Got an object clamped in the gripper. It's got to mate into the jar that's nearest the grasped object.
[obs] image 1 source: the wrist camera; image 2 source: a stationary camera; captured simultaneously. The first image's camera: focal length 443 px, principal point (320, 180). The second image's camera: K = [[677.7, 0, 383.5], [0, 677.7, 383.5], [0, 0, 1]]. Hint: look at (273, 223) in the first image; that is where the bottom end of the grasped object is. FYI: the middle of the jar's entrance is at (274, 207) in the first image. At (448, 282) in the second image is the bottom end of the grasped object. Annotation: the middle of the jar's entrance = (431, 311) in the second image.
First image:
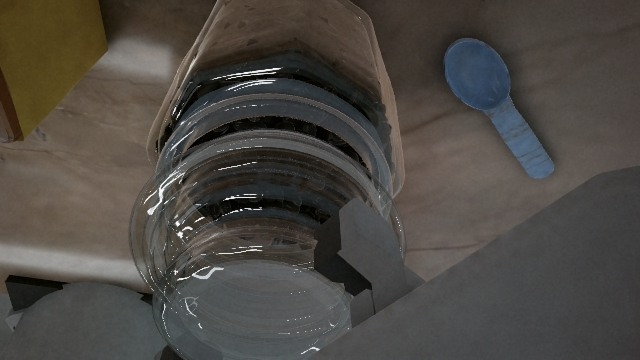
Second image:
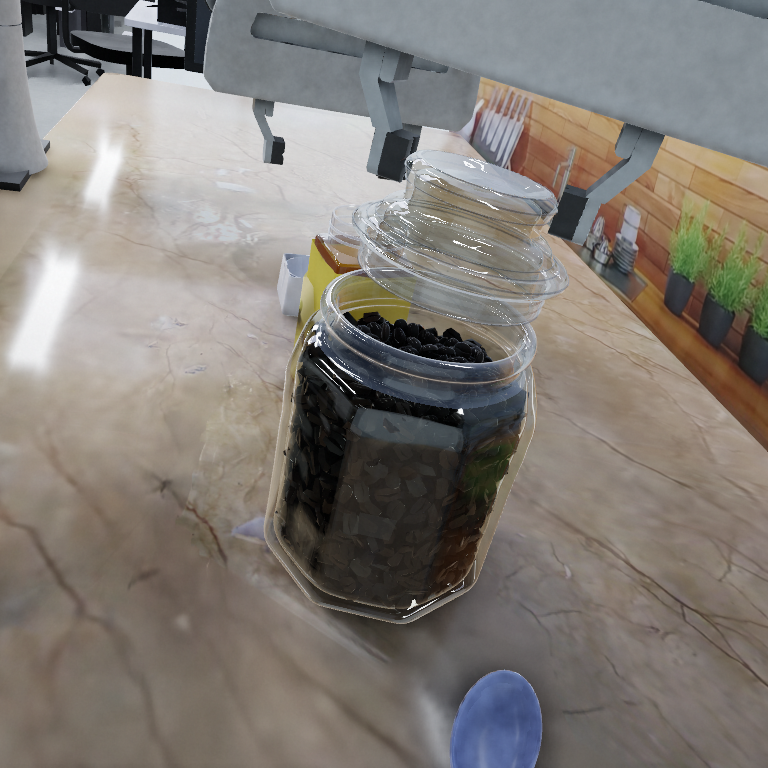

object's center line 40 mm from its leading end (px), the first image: (262, 308)
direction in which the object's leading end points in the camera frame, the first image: [-0.01, -0.56, 0.83]
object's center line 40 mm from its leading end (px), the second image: (479, 191)
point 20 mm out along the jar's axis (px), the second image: (442, 269)
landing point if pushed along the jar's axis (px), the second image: (440, 311)
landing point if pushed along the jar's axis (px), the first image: (275, 199)
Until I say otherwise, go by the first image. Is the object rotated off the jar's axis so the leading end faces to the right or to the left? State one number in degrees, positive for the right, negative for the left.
0.9
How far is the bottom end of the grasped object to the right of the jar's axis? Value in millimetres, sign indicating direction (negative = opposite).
0
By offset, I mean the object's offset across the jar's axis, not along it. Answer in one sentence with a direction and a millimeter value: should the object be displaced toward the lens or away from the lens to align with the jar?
It should be displaced 4 mm away from the lens.
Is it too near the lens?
Yes
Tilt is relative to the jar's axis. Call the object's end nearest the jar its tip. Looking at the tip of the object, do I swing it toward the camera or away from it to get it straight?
Toward
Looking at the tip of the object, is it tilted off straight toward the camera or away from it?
Away
